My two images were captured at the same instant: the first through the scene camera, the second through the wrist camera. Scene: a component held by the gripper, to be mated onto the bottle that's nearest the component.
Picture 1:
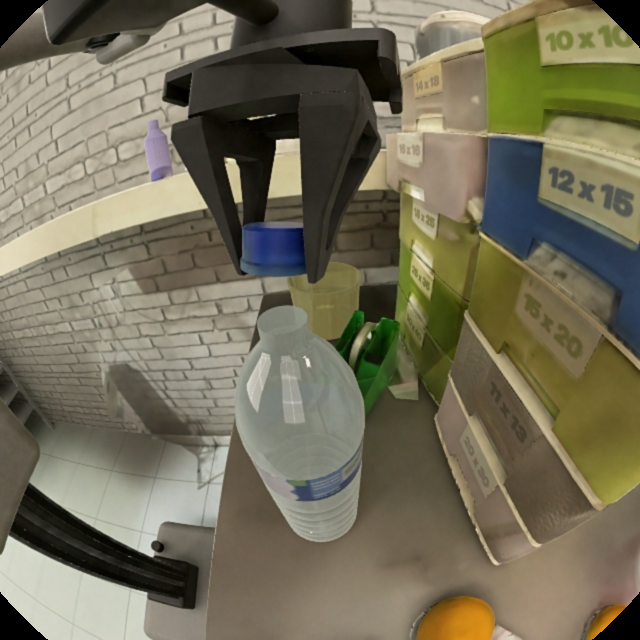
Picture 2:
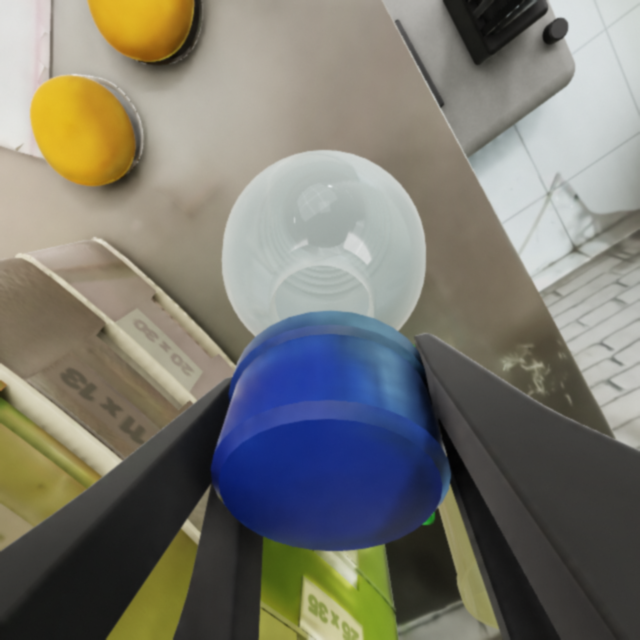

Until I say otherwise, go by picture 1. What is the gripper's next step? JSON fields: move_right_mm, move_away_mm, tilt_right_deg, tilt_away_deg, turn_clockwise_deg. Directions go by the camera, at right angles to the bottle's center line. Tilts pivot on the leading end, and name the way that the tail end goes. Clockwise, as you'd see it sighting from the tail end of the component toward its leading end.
{"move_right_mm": -2.2, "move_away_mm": -4.9, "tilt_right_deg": -9, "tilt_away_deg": -8, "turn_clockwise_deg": 0}
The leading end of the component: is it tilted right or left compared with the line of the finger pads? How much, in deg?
1 degree left
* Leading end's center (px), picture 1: (277, 266)
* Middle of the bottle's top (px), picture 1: (281, 318)
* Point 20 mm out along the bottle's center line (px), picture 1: (275, 283)
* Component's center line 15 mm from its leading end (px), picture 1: (278, 235)
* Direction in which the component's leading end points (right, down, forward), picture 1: [-0.06, 0.91, 0.41]
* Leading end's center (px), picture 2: (330, 393)
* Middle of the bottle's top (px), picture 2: (321, 317)
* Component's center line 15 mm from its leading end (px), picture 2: (329, 464)
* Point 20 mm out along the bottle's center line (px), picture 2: (320, 352)
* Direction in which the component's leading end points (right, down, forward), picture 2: [0.03, -0.54, 0.84]
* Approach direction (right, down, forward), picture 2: [0.02, -0.35, 0.94]
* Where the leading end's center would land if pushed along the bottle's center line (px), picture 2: (329, 336)
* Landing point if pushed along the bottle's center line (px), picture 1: (285, 313)
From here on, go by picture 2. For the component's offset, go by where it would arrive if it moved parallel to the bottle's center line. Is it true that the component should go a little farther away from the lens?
No
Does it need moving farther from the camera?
No.
